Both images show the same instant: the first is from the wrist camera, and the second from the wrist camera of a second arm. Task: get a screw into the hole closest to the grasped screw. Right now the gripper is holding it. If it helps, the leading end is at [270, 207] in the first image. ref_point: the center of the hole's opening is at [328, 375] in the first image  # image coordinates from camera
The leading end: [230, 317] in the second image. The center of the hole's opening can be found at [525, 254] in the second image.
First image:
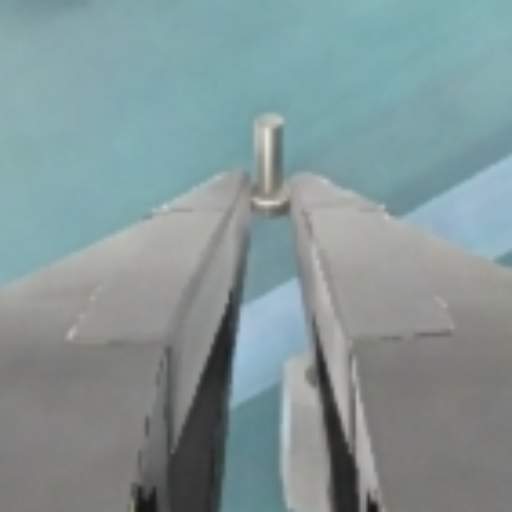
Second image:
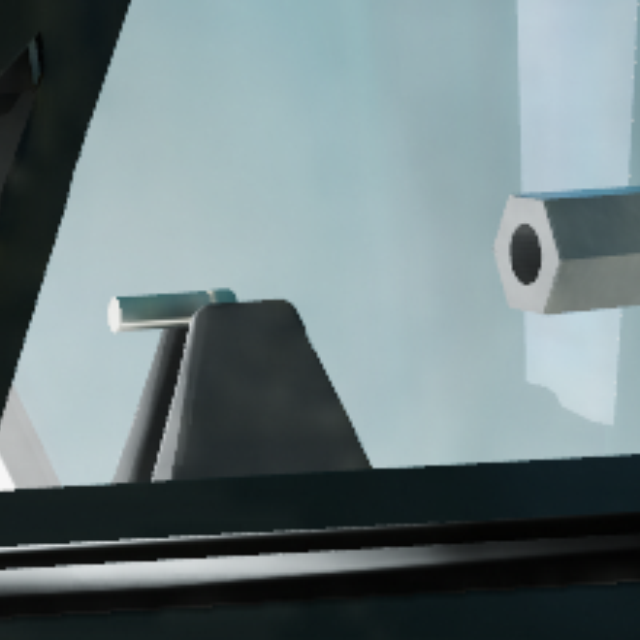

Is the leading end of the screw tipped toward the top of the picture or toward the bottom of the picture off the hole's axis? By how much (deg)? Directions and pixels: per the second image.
1° down
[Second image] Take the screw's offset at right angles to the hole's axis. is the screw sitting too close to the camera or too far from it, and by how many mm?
too far from the camera, 8.9 mm
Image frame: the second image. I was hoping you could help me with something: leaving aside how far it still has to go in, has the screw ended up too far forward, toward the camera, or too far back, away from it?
back
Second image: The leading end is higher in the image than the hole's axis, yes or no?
no
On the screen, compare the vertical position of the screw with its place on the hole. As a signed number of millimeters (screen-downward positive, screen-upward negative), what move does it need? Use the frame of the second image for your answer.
-4.3 mm
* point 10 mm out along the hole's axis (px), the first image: [329, 330]
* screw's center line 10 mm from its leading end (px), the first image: [269, 150]
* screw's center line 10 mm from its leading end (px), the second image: [150, 323]
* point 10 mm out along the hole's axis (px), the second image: [456, 260]
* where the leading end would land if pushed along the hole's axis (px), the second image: [492, 292]
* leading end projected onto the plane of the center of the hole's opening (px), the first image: [270, 384]
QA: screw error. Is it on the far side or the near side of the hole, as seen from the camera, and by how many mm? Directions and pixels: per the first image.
Near side, 2.3 mm
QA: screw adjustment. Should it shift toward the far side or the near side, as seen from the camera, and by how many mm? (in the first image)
Far side, 2.3 mm
